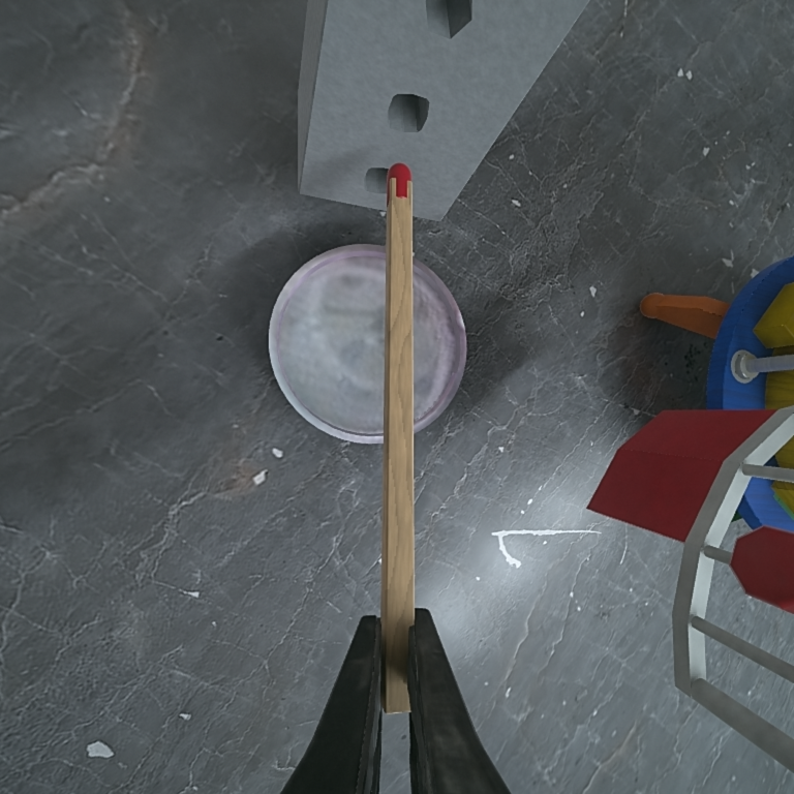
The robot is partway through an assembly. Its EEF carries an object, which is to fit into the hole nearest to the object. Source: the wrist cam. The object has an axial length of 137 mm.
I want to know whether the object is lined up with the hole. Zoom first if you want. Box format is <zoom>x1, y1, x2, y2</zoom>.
<zoom>300, 50, 530, 280</zoom>
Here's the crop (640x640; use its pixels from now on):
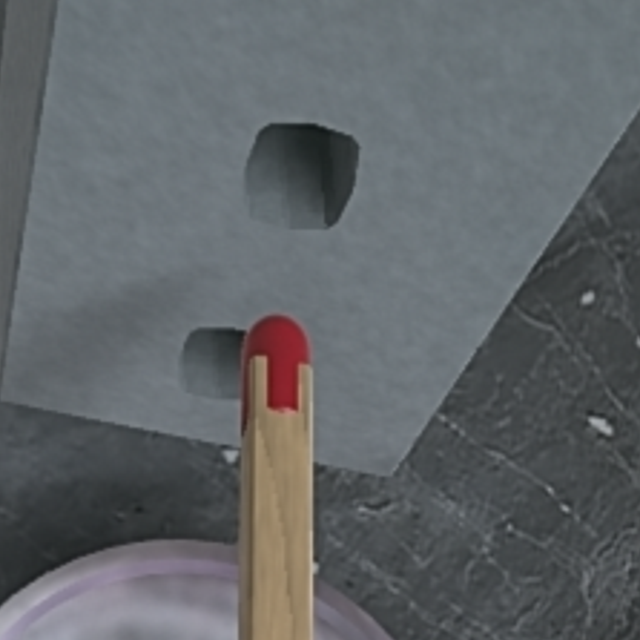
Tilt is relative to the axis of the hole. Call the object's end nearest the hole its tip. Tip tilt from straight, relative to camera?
2° away from the camera.
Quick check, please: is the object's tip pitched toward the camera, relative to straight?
No
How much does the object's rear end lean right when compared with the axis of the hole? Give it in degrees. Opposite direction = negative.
-3
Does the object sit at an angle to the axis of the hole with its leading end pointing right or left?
Right
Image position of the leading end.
(276, 326)
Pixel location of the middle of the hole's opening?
(299, 179)
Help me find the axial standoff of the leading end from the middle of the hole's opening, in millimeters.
18 mm
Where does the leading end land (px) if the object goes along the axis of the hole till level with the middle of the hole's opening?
(266, 189)
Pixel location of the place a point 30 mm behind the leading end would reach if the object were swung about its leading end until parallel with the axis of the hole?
(293, 574)
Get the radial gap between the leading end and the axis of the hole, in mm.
4 mm
